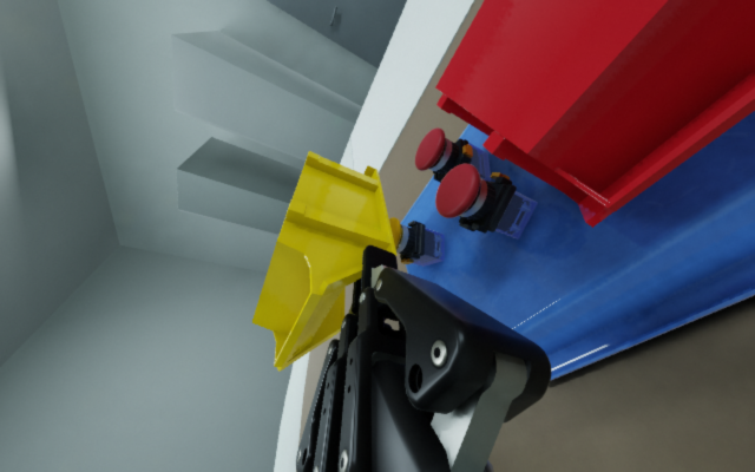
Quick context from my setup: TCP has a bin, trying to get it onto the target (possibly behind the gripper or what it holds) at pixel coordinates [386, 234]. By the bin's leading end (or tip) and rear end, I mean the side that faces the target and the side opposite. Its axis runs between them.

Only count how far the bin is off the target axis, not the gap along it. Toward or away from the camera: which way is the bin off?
Away from the camera

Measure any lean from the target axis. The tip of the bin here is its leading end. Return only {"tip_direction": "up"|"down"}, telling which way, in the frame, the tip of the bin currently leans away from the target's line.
{"tip_direction": "down"}

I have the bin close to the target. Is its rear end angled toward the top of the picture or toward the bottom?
Top

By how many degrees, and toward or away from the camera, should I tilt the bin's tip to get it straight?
2.1 degrees, away from the camera.

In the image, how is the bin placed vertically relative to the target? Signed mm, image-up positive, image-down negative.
-15.4 mm

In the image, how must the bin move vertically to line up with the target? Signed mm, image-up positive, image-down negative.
+15.4 mm
